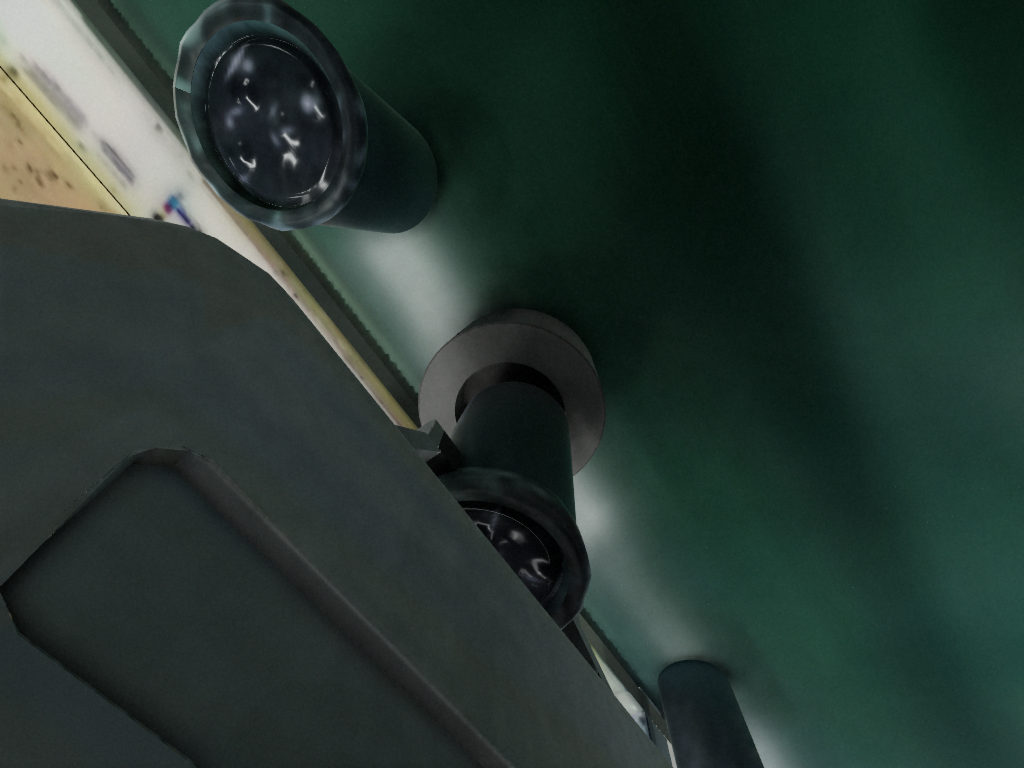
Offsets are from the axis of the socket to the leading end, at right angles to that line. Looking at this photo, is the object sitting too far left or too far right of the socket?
It's sitting too far right.
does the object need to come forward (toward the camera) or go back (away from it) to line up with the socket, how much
forward, 5.5 mm
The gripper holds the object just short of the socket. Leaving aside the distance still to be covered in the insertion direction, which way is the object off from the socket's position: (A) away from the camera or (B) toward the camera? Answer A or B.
A
